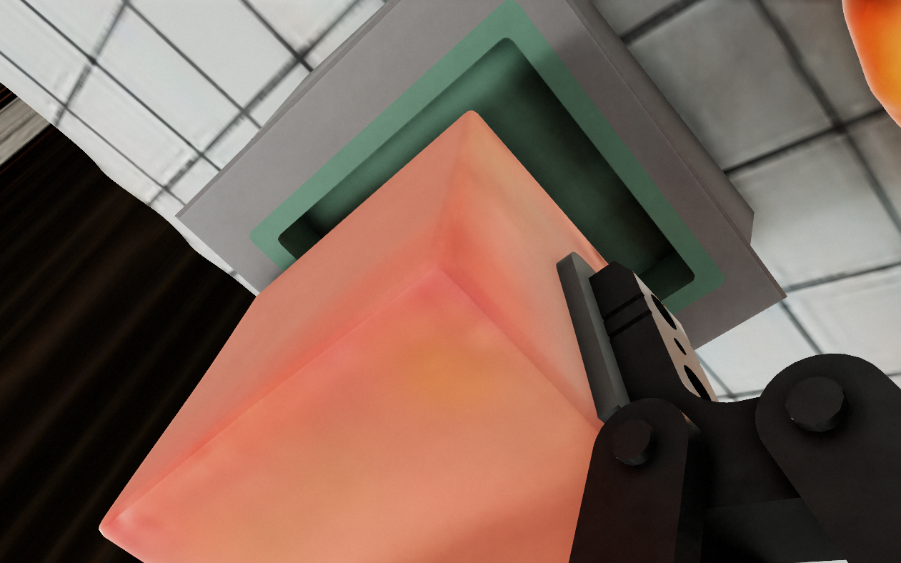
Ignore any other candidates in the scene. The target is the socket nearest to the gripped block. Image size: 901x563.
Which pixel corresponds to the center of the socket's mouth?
(484, 259)
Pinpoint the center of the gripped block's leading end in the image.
(458, 314)
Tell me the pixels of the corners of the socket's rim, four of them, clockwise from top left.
(274, 239), (507, 33), (699, 279), (467, 422)
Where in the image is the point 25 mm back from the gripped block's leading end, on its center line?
(450, 379)
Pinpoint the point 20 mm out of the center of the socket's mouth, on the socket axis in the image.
(481, 302)
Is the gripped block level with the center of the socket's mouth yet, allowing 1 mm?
no
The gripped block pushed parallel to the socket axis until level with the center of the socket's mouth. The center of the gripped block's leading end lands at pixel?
(460, 302)
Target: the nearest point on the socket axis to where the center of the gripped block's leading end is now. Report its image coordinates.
(483, 269)
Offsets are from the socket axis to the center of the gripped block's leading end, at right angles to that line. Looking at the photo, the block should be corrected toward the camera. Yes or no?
Yes
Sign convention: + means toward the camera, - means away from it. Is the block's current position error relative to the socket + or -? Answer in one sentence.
The error is -.
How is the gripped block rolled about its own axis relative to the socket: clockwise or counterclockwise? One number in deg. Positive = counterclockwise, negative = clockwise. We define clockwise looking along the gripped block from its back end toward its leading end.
1
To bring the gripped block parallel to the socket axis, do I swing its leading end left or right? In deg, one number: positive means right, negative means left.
0
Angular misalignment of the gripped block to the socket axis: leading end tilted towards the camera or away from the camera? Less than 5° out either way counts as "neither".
neither
